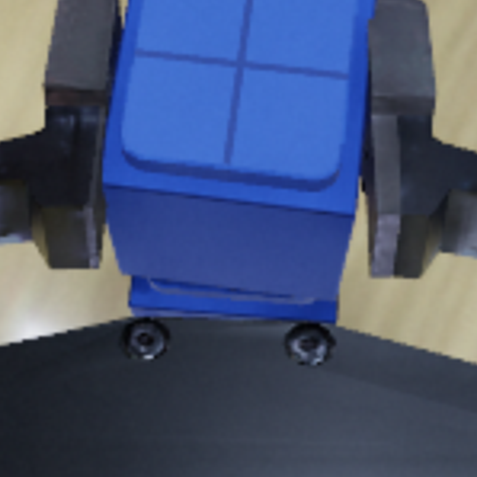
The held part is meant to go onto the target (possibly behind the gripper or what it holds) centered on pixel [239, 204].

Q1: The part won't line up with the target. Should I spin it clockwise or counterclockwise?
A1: Spin it 3° counterclockwise.
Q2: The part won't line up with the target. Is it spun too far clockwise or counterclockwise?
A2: It's spun 3° too far clockwise.
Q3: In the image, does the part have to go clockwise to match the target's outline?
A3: No.
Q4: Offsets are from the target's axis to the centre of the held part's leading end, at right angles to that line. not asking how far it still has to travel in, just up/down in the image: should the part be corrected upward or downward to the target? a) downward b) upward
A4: a
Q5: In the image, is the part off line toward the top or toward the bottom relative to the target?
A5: Toward the top
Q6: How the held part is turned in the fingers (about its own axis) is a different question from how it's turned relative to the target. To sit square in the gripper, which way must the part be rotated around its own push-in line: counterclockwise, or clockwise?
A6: It must be rotated counterclockwise, by 6 degrees.
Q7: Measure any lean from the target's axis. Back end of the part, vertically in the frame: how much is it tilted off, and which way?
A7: 4°, up
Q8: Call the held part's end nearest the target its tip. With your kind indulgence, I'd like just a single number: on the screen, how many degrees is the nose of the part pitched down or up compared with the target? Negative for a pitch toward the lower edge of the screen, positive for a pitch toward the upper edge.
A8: -4°
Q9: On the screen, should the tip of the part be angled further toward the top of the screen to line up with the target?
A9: Yes
